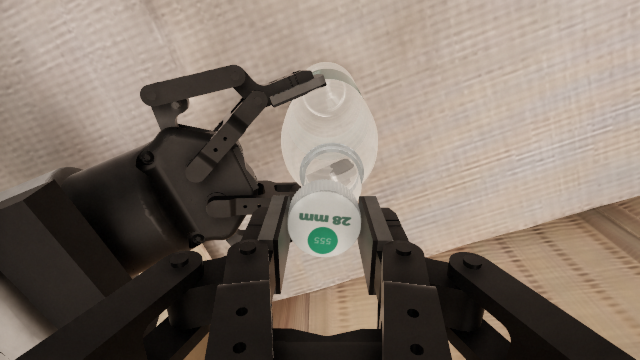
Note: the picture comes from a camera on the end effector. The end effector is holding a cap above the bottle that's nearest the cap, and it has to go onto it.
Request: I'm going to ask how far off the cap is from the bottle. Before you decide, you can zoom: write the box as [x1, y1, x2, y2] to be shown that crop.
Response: [240, 120, 400, 280]
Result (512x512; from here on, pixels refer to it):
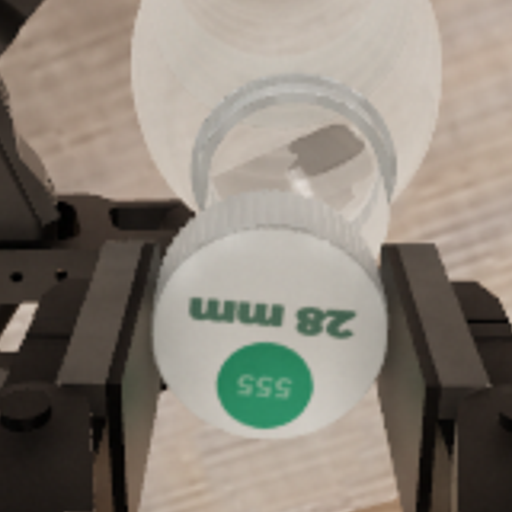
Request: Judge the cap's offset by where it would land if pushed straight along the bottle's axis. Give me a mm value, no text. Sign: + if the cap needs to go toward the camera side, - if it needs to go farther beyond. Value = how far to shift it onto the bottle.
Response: 7.6
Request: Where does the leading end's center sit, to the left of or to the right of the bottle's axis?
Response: left
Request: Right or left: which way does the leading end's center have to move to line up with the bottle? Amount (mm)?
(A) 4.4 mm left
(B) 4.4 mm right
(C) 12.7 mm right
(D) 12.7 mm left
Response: B
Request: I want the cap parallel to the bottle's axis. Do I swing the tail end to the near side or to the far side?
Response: far side
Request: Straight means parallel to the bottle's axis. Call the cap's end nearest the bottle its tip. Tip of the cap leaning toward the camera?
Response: No
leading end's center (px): (268, 295)
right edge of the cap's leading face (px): (381, 289)
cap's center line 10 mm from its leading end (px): (270, 325)
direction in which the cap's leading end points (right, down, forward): [0.00, -0.30, 0.95]
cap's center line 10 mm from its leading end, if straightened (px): (269, 334)
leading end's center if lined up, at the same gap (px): (298, 245)
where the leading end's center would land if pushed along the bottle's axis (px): (268, 268)
